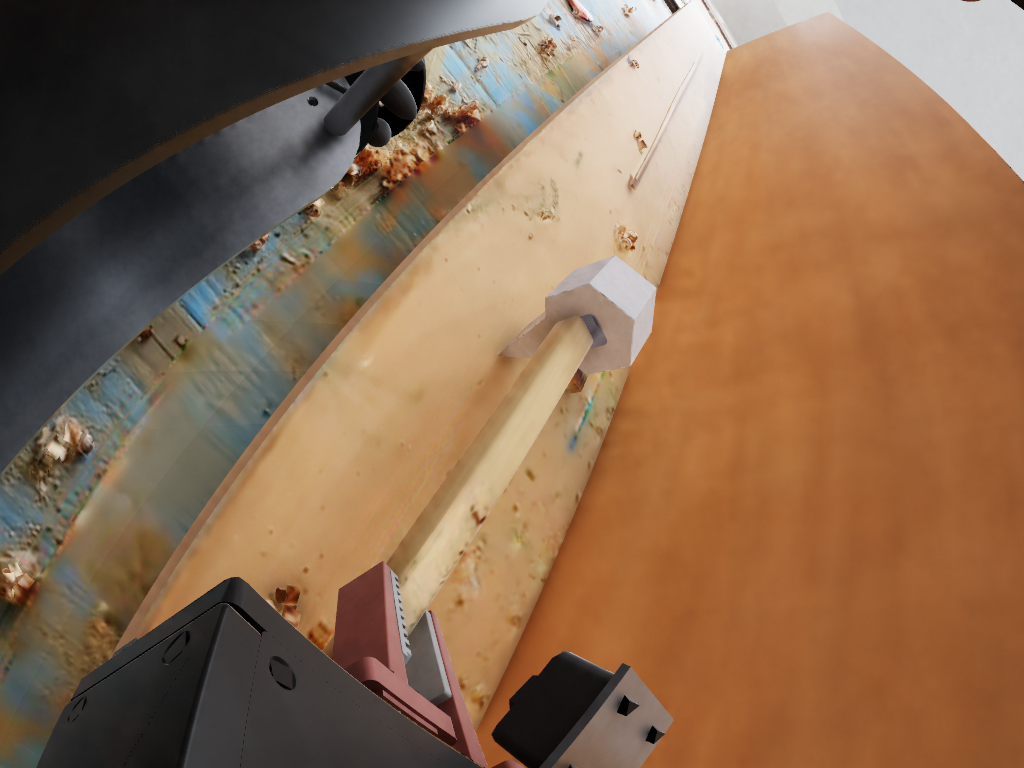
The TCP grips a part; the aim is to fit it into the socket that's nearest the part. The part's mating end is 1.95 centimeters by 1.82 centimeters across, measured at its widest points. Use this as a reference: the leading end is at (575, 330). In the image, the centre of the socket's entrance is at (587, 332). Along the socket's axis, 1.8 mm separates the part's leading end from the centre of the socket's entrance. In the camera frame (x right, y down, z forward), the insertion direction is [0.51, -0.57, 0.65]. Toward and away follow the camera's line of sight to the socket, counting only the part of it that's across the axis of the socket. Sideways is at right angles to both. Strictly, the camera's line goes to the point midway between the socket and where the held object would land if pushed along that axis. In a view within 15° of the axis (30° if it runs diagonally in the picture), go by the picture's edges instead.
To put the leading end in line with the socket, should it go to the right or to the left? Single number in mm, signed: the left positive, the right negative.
-5.7

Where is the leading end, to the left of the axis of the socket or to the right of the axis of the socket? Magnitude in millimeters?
left, 5.7 mm

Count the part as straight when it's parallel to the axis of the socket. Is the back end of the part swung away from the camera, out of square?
No

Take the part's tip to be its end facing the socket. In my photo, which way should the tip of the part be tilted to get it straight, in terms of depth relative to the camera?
Toward the camera

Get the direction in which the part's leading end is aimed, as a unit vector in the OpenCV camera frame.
[0.41, -0.57, 0.71]

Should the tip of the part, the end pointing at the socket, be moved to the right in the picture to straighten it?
Yes

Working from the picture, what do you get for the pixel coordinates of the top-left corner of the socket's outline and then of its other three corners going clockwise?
(566, 320), (593, 312), (609, 344), (581, 350)

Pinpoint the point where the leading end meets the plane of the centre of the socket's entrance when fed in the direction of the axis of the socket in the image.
(576, 329)

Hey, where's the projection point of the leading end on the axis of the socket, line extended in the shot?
(586, 333)

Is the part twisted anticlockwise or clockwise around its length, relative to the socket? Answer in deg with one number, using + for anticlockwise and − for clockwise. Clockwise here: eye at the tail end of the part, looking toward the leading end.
0

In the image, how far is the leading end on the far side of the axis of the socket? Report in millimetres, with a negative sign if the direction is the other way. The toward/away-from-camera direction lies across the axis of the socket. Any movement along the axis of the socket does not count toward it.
3.4

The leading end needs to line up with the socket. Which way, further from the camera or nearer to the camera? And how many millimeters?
nearer, 3.4 mm

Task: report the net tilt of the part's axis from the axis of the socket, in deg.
7 deg
